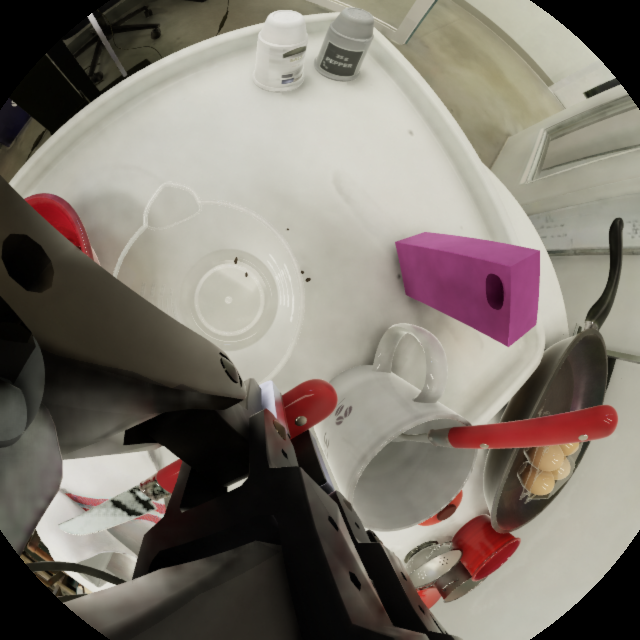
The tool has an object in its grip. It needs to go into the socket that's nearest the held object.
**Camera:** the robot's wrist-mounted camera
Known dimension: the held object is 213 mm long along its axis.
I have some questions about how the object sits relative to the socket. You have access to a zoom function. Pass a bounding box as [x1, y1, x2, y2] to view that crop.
[200, 180, 550, 530]
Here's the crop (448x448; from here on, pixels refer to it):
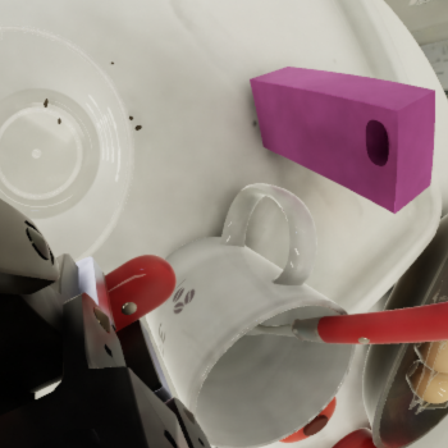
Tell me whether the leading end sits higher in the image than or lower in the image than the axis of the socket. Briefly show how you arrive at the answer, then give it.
Leading end at (171, 266), socket at (377, 143)
Gap along the axis ≈ 89.9 mm
Pushed straight in, it lands at (377, 156)
Its miss has a component of 11.9 px down in the image
Scale that way ≈ 2.56 px/mm
Offset = 11.9 / 2.56 = 4.6 mm
=> lower
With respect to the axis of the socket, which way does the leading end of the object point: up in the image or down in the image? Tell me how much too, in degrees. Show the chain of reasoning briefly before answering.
Leading end at (171, 266)
10 mm back along its center line: (143, 284)
If it were straight, that would be at (141, 280)
The difference has a component of 5.2 px down in the image
At about 3.34 px/mm, that's 5.2 / 3.34 = 1.6 mm
Its rear end leans asin(1.6 / 10) = 9° that way, so its leading end points up in the image
=> up, 9 degrees
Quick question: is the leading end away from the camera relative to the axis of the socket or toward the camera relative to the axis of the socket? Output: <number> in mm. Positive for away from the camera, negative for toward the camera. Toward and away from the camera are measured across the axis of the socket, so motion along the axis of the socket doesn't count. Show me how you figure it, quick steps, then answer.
Leading end at (171, 266), socket at (377, 143)
Gap along the axis ≈ 89.9 mm
Pushed straight in, it lands at (377, 156)
Its miss has a component of 5.5 px away from the camera
Scale that way ≈ 1.72 px/mm
Offset = 5.5 / 1.72 = 3.2 mm
=> 3.2
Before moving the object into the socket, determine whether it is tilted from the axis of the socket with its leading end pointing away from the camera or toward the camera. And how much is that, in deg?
toward, 3 degrees
